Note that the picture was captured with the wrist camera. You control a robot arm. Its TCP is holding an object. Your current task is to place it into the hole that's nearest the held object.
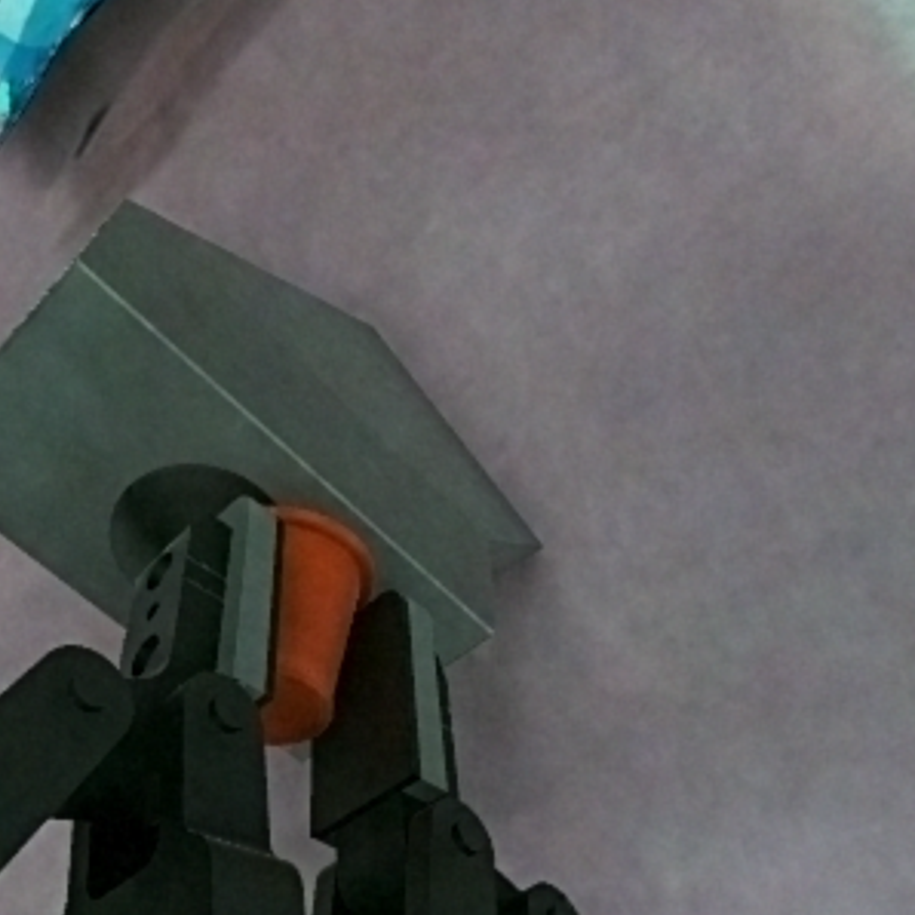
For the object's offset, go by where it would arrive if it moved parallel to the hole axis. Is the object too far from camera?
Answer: No
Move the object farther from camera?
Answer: Yes
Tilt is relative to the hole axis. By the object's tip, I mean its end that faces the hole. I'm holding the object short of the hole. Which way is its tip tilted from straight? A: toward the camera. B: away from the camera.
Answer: A
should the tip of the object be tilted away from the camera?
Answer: yes
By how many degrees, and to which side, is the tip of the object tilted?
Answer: 3.2° to the left
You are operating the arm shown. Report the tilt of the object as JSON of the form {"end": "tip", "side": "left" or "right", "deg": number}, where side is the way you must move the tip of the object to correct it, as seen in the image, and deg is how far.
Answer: {"end": "tip", "side": "right", "deg": 3.2}
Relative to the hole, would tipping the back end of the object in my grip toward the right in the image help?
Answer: No
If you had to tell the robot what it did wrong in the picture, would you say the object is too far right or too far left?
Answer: I'd say it's too far right.
